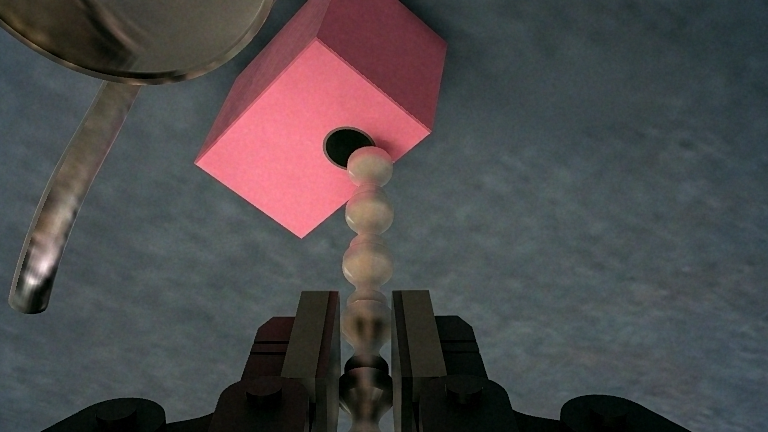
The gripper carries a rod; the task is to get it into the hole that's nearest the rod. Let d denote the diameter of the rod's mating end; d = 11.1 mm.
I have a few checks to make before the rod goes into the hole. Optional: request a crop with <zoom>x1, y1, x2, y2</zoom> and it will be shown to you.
<zoom>270, 100, 460, 290</zoom>
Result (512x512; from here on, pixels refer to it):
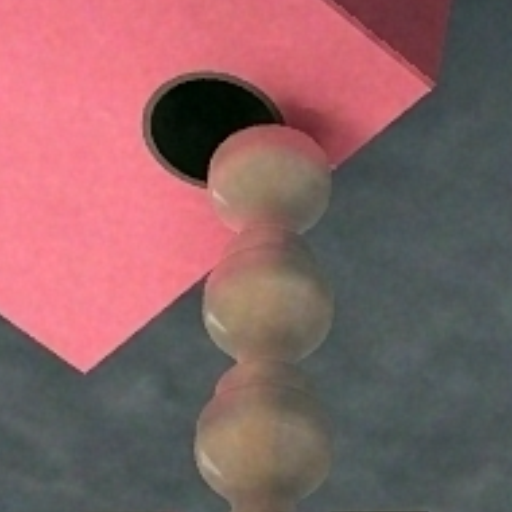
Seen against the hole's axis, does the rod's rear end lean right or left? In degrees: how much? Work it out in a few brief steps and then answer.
Leading end at [269, 166]
30 mm back along its center line: [264, 407]
If it were straight, that would be at [210, 396]
The difference has a component of 55.2 px right
At about 12.49 px/mm, that's 55.2 / 12.49 = 4.4 mm
Its rear end leans asin(4.4 / 30) = 8° that way, so its leading end points left
Answer: Right, 8°
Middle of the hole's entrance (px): [214, 132]
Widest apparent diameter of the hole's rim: 131 px
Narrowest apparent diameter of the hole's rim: 103 px
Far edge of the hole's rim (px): [201, 181]
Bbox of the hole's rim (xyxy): [150, 78, 278, 183]
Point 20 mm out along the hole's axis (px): [172, 274]
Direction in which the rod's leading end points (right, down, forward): [0.00, -0.69, 0.72]
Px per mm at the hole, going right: 11.0
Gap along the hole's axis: 3.6 mm
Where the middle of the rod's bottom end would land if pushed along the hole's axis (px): [276, 142]
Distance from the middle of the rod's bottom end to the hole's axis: 5.7 mm
